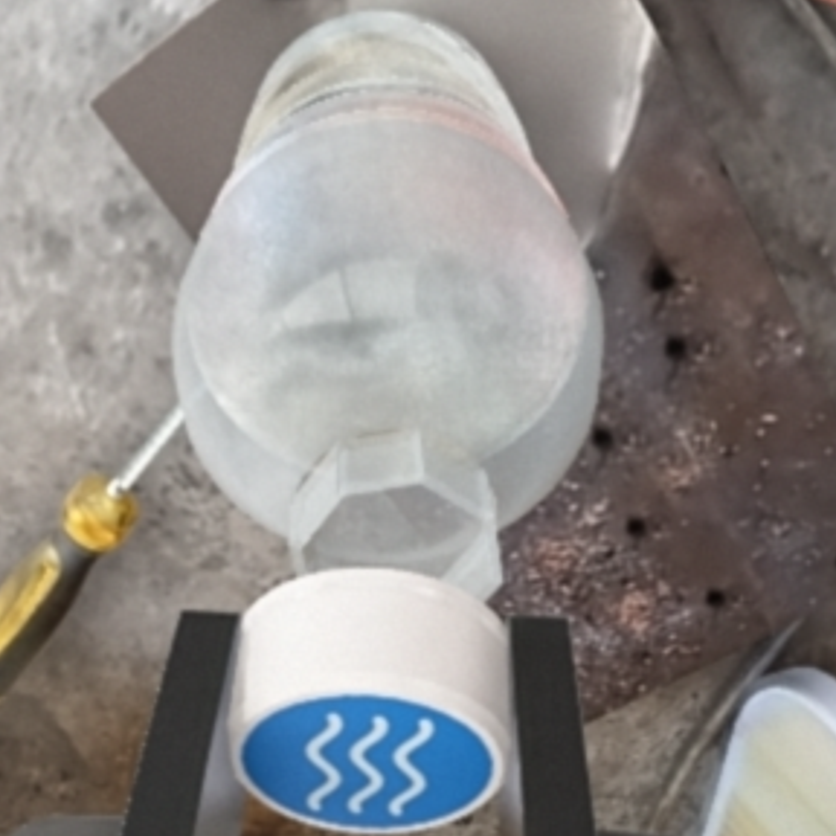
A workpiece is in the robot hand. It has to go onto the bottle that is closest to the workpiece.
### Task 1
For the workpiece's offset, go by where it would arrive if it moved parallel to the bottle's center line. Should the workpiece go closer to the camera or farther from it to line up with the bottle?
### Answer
Closer

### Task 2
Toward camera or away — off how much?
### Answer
4 mm away from the camera.

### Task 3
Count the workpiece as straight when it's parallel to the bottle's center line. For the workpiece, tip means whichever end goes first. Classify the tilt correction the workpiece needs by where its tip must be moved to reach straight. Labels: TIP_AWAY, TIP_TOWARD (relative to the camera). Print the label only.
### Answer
TIP_AWAY

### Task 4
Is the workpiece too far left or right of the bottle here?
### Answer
left

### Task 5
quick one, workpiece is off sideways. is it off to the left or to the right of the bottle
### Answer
to the left

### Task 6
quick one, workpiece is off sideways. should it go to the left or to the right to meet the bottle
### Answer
to the right

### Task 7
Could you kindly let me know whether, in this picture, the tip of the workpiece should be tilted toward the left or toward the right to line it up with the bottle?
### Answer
The tip should be tilted toward the left.

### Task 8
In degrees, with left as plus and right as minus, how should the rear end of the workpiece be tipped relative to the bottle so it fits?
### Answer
-4°
